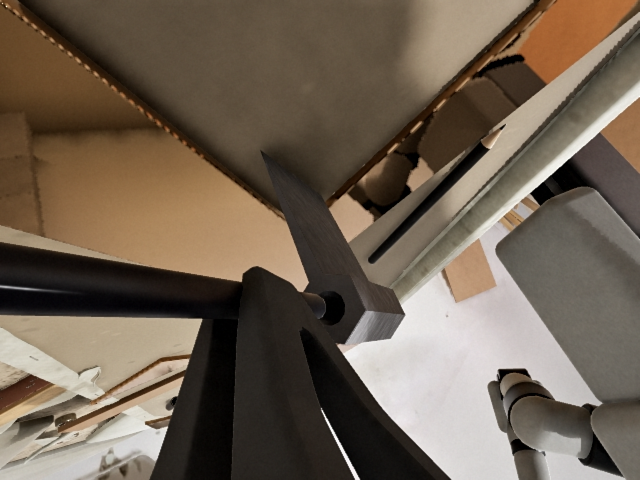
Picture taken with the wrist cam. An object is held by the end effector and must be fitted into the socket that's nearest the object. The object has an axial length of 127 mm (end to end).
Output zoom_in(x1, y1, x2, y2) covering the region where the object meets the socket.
zoom_in(300, 270, 400, 370)
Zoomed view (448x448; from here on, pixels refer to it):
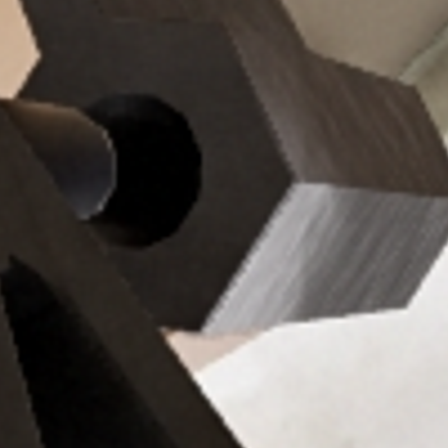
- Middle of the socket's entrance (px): (128, 169)
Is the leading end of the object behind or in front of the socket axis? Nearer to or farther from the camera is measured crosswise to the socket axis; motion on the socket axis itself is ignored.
In front
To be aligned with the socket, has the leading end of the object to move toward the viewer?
No
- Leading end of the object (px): (72, 168)
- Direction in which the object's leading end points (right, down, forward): [0.41, 0.20, 0.89]
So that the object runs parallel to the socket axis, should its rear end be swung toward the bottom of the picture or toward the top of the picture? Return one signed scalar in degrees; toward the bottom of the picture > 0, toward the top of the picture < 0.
0
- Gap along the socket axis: 16 mm
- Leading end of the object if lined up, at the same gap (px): (32, 160)
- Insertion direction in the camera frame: [0.41, 0.20, 0.89]
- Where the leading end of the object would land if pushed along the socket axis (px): (164, 177)
